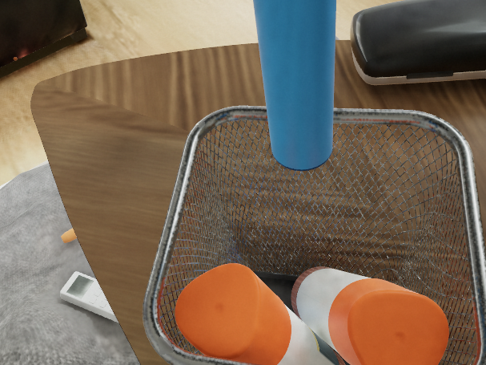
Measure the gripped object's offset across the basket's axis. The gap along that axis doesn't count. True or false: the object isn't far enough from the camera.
False

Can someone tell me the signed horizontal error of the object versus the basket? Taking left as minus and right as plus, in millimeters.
-3.3 mm

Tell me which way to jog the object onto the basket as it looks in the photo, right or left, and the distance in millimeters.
Right, 3.3 millimeters

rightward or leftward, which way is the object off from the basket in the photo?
leftward
